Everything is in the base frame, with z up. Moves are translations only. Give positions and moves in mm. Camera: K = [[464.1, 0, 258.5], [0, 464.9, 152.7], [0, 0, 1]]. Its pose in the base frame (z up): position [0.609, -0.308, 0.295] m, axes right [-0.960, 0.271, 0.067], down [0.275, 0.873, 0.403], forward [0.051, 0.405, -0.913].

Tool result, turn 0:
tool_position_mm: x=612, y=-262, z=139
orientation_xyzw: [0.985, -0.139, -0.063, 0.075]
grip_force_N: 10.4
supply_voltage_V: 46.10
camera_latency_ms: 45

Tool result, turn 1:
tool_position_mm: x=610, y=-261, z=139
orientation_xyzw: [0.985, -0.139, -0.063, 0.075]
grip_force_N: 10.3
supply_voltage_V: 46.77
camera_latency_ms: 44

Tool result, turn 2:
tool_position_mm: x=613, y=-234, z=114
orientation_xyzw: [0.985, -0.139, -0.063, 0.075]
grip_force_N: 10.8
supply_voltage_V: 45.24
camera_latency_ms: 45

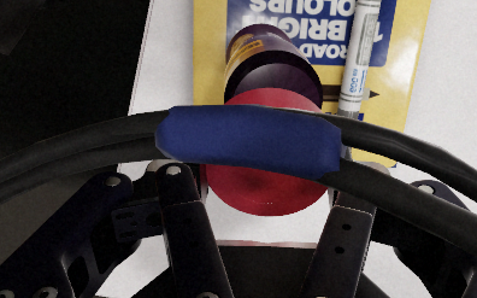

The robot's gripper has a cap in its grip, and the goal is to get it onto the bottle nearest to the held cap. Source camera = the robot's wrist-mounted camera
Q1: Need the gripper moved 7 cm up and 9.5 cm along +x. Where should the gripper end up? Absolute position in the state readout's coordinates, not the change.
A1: x=708, y=-234, z=184

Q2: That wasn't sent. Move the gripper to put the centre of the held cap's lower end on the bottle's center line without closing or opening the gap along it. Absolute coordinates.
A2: x=606, y=-235, z=114

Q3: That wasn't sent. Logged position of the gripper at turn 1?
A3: x=610, y=-261, z=139
